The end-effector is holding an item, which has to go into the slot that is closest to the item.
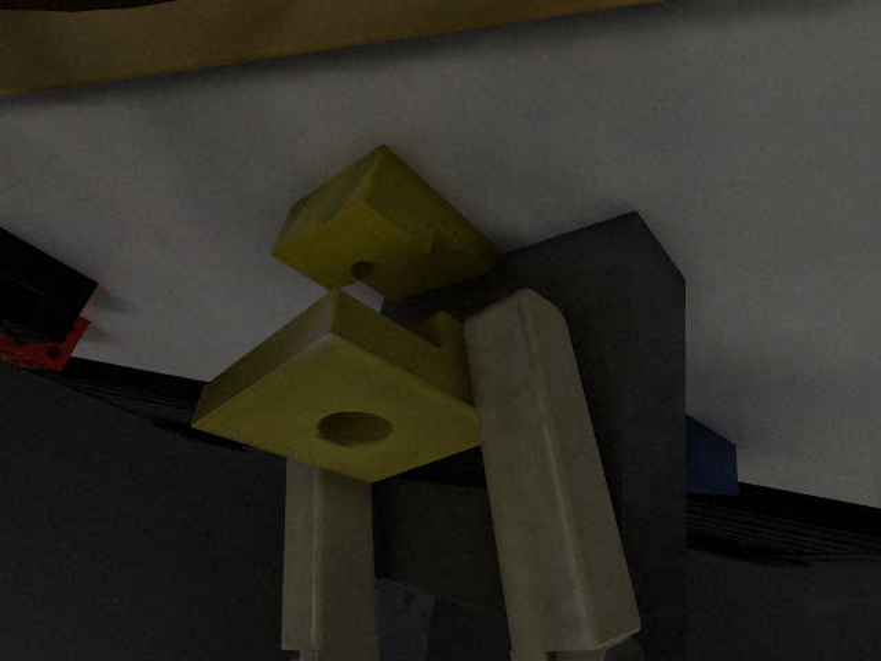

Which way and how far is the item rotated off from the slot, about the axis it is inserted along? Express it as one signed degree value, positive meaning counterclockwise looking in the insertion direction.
+17.3°
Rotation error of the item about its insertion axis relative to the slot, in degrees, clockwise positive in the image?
-17.3
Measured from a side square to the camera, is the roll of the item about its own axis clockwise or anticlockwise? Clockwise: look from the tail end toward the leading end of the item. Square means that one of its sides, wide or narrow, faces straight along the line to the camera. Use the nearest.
Anticlockwise
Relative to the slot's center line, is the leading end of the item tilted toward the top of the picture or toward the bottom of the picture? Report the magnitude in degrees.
0.4° up
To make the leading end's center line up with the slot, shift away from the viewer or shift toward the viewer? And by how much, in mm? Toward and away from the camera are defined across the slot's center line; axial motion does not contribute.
0.1 mm away
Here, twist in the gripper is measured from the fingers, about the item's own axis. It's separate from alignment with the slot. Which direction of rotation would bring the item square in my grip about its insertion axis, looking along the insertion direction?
Clockwise
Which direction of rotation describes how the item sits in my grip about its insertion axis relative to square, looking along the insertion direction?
Counterclockwise
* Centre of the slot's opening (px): (463, 446)
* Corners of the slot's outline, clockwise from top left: (411, 411), (546, 406), (535, 494), (394, 478)
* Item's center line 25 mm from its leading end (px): (362, 389)
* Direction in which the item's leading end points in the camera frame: [0.68, 0.43, 0.59]
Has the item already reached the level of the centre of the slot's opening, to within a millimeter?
No
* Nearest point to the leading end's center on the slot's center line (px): (432, 432)
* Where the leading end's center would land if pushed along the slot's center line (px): (466, 437)
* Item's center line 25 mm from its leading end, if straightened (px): (363, 389)
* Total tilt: 0.6°
